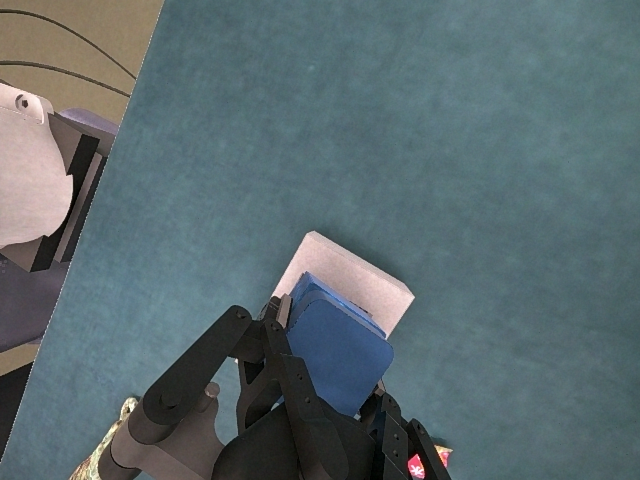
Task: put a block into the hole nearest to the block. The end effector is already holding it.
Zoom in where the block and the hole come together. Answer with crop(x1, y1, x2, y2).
crop(230, 170, 490, 430)
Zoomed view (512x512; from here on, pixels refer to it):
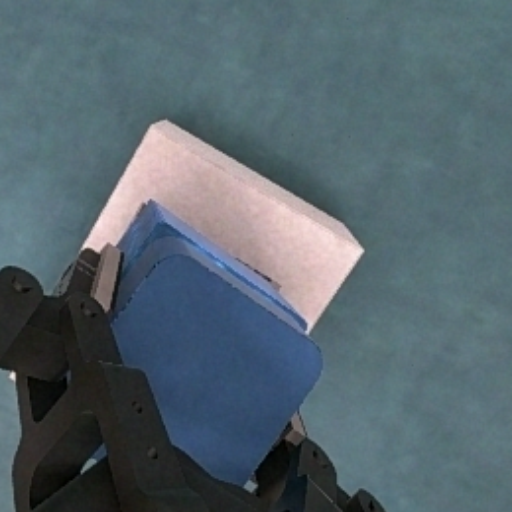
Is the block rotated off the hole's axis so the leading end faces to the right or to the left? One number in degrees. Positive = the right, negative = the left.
-15
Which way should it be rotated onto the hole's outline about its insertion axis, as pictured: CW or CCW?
CCW
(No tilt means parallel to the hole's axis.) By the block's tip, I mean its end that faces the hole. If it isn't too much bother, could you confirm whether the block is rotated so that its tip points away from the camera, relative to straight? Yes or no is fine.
Yes
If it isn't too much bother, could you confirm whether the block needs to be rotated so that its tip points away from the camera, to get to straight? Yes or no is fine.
No
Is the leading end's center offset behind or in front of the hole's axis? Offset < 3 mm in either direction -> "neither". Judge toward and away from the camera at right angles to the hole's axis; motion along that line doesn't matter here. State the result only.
In front
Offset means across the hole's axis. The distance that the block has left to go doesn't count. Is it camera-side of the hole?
Yes.
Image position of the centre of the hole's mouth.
[171, 307]
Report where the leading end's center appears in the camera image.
[166, 306]
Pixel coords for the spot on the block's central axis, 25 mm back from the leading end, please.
[175, 336]
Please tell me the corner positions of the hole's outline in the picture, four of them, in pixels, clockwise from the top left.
[142, 201], [282, 285], [200, 411], [68, 328]
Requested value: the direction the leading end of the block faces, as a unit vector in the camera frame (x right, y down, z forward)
[-0.15, -0.06, 0.99]
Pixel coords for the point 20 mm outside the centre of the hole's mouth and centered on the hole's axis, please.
[164, 331]
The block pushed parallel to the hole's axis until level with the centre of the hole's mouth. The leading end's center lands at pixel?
[172, 289]
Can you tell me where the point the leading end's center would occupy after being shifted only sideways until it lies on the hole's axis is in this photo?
[165, 325]
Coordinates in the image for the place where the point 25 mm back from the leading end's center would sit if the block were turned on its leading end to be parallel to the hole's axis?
[155, 338]
